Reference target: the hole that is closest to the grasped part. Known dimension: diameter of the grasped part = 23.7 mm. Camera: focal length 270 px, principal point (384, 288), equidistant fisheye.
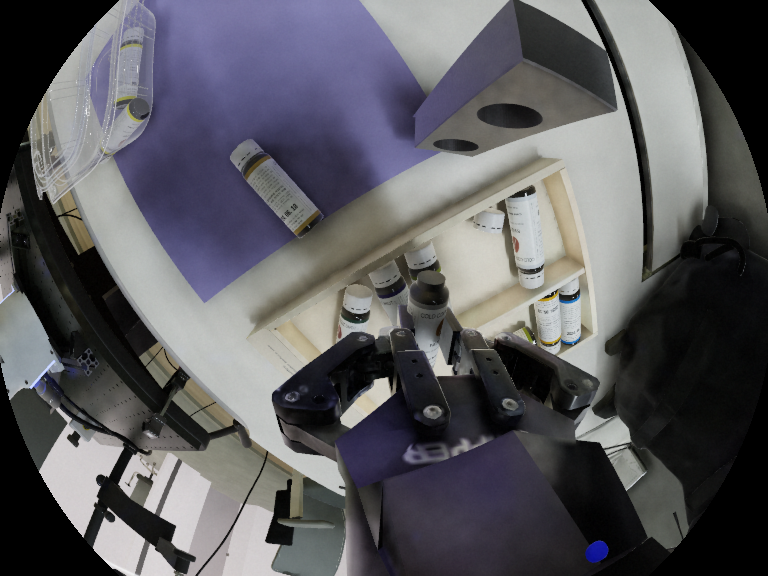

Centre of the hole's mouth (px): (455, 145)
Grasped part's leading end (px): (431, 277)
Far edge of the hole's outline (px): (455, 151)
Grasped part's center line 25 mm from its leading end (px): (426, 313)
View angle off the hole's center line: 74.3°
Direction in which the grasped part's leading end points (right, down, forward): [0.03, -0.85, -0.53]
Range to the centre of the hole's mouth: 15.2 cm
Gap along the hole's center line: 73.4 mm
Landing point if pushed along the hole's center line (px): (440, 145)
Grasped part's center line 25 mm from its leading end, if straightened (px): (427, 318)
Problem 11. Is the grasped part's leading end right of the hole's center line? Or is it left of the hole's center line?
Left
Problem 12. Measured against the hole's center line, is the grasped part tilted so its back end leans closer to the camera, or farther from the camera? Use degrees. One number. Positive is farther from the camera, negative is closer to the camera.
16.4
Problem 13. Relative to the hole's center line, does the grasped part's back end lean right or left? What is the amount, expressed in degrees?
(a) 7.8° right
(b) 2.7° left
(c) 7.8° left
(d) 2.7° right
b
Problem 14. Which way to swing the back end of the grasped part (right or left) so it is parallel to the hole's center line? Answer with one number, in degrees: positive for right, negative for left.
2.7
